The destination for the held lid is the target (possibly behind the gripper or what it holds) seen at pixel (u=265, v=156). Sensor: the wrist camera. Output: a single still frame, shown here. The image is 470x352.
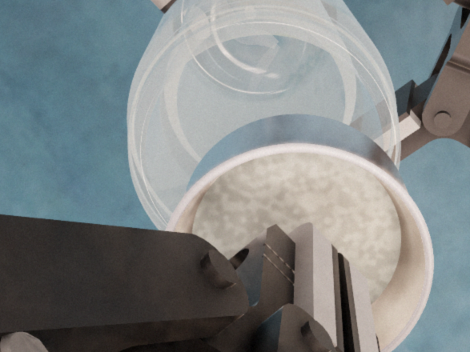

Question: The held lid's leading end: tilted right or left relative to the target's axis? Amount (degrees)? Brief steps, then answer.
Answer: Leading end at (296, 223)
10 mm back along its center line: (296, 245)
If it were straight, that would be at (299, 242)
The difference has a component of 3.3 px left
At about 5.07 px/mm, that's 3.3 / 5.07 = 0.7 mm
Its back end leans asin(0.7 / 10) = 4° that way, so its leading end points right
So: right, 4 degrees
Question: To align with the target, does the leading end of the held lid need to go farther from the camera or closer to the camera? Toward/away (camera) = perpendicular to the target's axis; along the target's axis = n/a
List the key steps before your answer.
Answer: Leading end at (296, 223), target at (265, 156)
Gap along the axis ≈ 20.6 mm
Pushed straight in, it lands at (290, 189)
Its miss has a component of 36.5 px farther from the camera
Scale that way ≈ 4.18 px/mm
Offset = 36.5 / 4.18 = 8.7 mm
So: closer
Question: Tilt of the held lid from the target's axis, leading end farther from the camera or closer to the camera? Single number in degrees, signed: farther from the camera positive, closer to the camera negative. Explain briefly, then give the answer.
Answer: If it were straight, the held lid would be seen about 22° from end-on
It's seen about 25° from end-on
Its back end leans 25 - 22 = 3° farther from the camera, so its leading end points closer to the camera
So: -3
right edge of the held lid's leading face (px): (410, 210)
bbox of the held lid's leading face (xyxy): [181, 113, 410, 320]
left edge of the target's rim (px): (145, 173)
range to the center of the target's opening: 19.8 cm
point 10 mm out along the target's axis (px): (266, 170)
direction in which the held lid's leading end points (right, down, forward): [-0.01, -0.45, 0.89]
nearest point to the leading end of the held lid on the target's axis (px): (268, 187)
